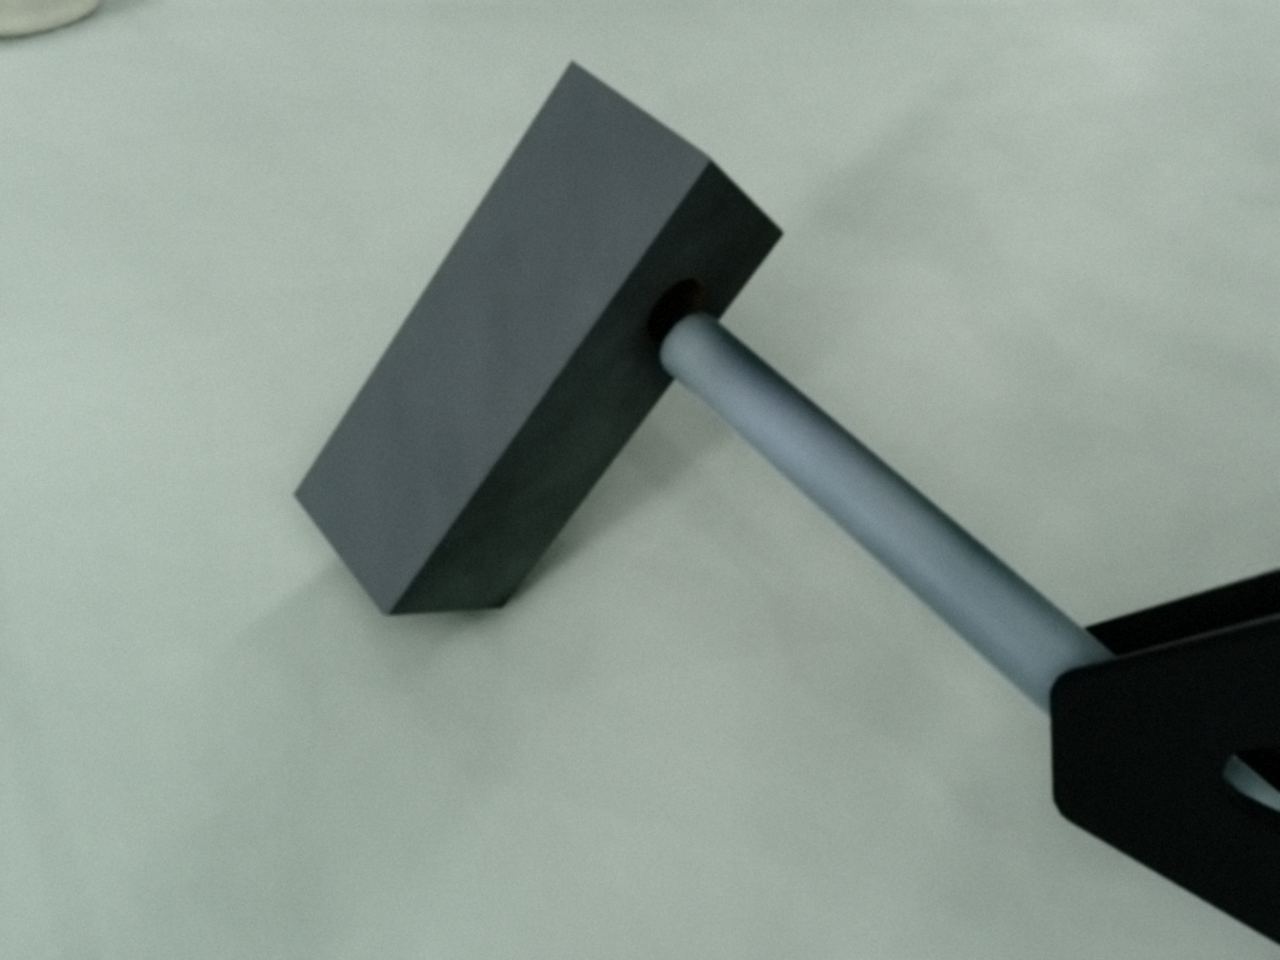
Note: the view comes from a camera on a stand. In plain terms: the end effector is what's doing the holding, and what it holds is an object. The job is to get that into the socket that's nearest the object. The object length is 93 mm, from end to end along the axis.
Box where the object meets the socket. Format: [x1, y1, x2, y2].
[550, 160, 890, 500]
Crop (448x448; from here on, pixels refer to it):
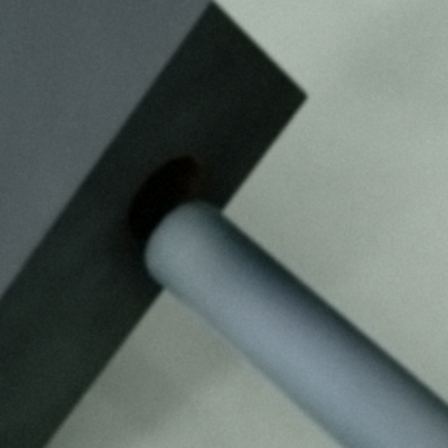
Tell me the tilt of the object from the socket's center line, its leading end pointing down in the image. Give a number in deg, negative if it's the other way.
-1
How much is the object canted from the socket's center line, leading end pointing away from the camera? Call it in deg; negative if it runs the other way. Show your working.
If it were straight, the object would be seen about 61° from end-on
It's seen about 60° from end-on
Its rear end leans 61 - 60 = 1° towards the camera, so its leading end points away from the camera
=> +1
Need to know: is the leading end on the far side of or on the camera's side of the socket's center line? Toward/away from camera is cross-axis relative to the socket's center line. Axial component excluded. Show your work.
Leading end at (174, 233), socket at (164, 199)
Gap along the axis ≈ 2.8 mm
Pushed straight in, it lands at (156, 218)
Its miss has a component of 5.6 px away from the camera
Scale that way ≈ 4.73 px/mm
Offset = 5.6 / 4.73 = 1.2 mm
=> Far side
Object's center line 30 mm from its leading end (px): (379, 412)
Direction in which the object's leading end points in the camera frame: [-0.63, -0.64, 0.43]
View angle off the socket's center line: 59°
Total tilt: 1°
